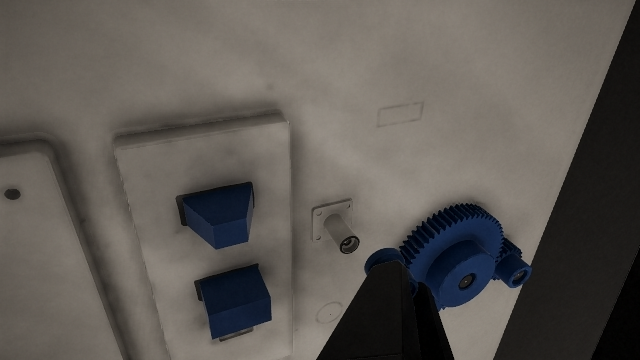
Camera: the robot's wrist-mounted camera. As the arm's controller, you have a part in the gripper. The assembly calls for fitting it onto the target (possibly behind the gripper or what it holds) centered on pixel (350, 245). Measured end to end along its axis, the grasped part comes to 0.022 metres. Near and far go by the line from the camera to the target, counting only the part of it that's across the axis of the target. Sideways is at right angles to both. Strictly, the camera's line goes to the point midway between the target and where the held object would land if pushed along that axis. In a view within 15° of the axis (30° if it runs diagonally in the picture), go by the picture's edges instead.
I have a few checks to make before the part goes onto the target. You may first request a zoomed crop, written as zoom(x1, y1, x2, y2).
zoom(320, 190, 420, 290)
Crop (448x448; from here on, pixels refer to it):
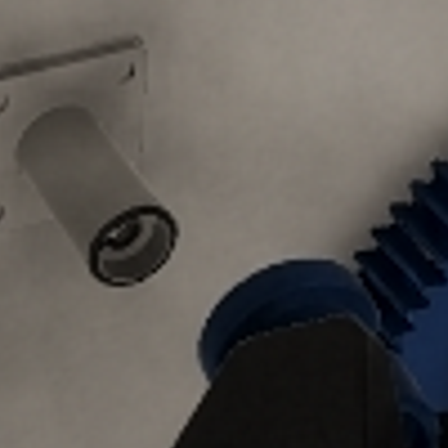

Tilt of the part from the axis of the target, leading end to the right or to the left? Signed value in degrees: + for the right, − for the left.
7

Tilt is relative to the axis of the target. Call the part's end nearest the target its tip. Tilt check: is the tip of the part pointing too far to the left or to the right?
right

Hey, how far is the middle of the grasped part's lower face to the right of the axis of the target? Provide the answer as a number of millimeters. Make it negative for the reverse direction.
6

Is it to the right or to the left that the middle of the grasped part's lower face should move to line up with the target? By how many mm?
6 mm left
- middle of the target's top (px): [135, 249]
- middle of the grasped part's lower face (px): [280, 324]
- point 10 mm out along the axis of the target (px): [193, 326]
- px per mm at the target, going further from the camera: 7.9
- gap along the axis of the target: 14 mm
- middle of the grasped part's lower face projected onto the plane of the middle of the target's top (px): [196, 219]
